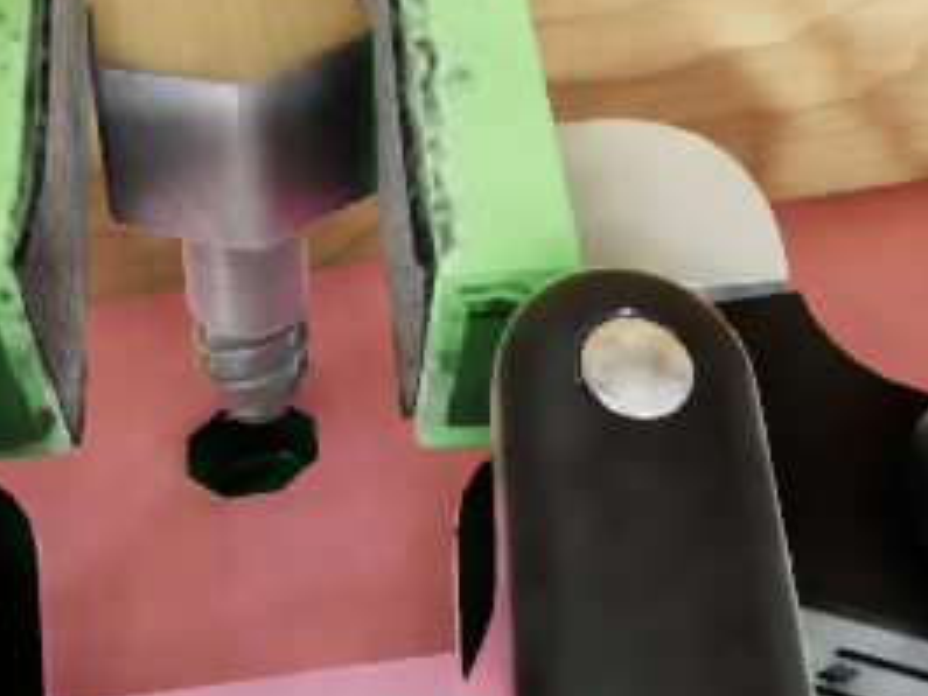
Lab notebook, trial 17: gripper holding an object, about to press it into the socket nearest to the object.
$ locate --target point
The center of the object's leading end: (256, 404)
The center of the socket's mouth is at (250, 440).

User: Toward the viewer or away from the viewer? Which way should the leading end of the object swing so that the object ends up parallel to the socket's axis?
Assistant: toward
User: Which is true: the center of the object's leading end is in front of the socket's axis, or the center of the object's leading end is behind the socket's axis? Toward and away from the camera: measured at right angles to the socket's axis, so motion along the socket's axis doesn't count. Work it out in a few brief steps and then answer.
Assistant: Leading end at (256, 404), socket at (250, 440)
Gap along the axis ≈ 2.4 mm
Pushed straight in, it lands at (261, 426)
Its miss has a component of 11.0 px away from the viewer
Scale that way ≈ 7.84 px/mm
Offset = 11.0 / 7.84 = 1.4 mm
Answer: behind
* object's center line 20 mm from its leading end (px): (241, 209)
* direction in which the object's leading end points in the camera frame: [0.06, 0.87, 0.48]
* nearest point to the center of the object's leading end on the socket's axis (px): (245, 418)
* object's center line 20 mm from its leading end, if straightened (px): (213, 209)
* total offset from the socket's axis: 1.9 mm
